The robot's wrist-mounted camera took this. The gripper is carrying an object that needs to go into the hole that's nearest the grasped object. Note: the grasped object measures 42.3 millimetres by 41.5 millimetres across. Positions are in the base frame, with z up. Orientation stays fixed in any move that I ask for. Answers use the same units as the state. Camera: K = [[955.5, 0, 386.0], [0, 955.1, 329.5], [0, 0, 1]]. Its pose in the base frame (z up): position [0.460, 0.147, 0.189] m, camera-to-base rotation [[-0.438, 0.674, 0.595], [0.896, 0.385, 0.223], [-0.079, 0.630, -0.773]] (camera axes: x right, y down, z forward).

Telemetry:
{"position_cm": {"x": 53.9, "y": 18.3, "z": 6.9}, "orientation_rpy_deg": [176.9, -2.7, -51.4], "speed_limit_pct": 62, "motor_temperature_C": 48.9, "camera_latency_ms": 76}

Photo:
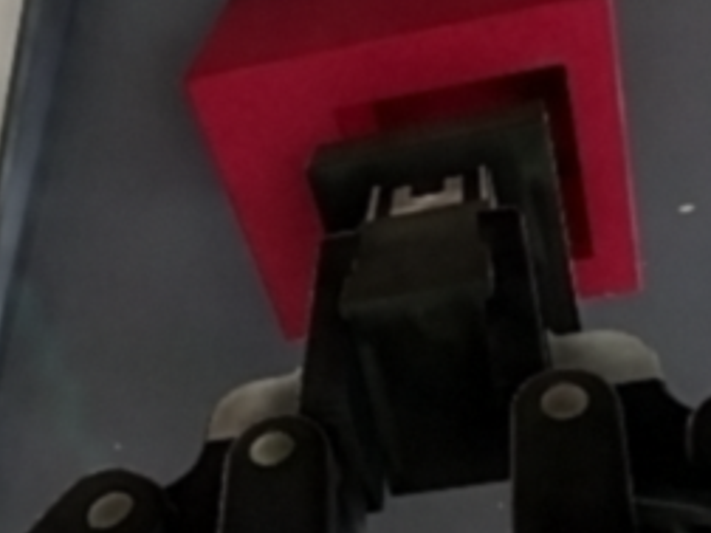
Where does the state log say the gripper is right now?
{"x": 53.9, "y": 18.3, "z": 6.9}

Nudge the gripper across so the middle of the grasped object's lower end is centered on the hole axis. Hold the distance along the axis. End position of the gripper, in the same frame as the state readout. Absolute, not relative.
{"x": 53.4, "y": 18.4, "z": 6.9}
